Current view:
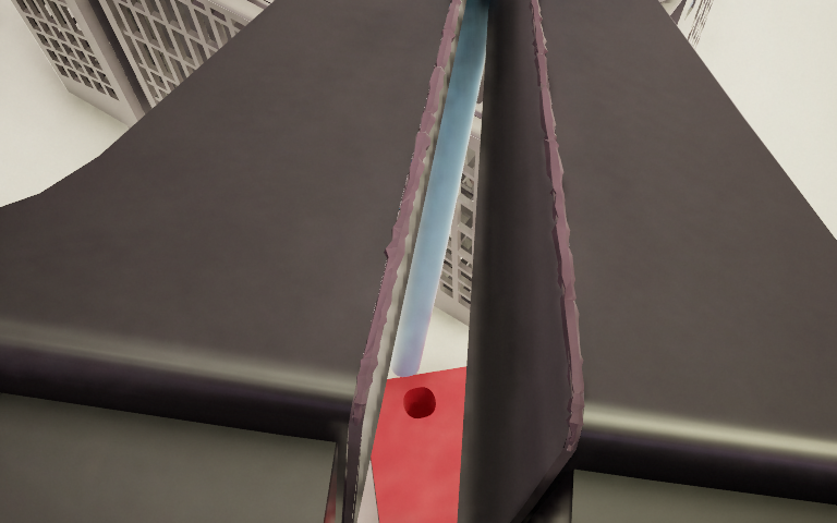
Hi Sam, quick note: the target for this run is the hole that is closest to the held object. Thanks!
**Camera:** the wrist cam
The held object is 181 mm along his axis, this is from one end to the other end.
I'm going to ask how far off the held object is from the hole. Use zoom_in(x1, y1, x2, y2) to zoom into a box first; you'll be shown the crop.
zoom_in(320, 320, 470, 470)
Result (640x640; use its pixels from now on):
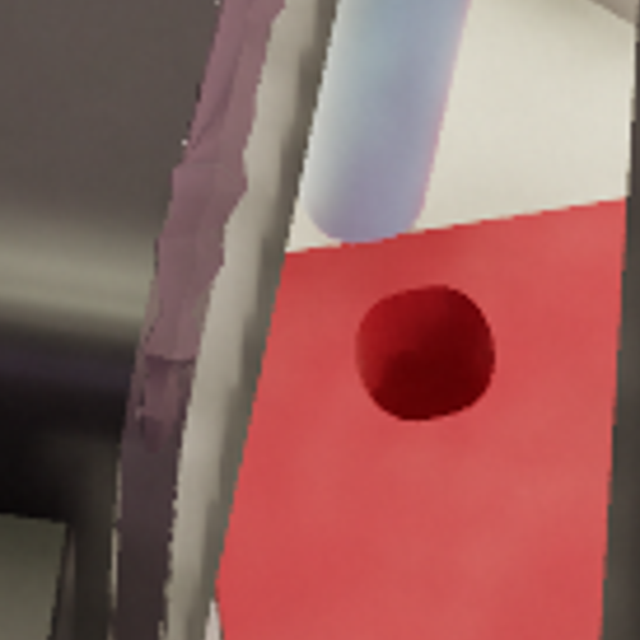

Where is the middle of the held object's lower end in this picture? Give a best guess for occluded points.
(361,190)

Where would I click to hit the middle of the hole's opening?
(425,353)

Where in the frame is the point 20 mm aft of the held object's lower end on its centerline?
(383,77)

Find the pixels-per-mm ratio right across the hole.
16.3

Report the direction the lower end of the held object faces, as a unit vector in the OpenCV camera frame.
[-0.07, 0.42, 0.91]

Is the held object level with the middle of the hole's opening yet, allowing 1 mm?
no

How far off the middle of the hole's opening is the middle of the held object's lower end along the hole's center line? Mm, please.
9.7 mm

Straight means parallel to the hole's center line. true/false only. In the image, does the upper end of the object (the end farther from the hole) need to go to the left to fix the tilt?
true

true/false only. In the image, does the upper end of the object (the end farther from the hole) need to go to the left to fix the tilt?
true

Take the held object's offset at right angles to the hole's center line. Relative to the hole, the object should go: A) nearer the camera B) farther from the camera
A

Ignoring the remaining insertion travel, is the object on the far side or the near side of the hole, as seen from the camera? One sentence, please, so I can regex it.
It is on the far side.

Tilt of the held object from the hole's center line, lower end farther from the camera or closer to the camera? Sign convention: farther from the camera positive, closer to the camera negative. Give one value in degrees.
4
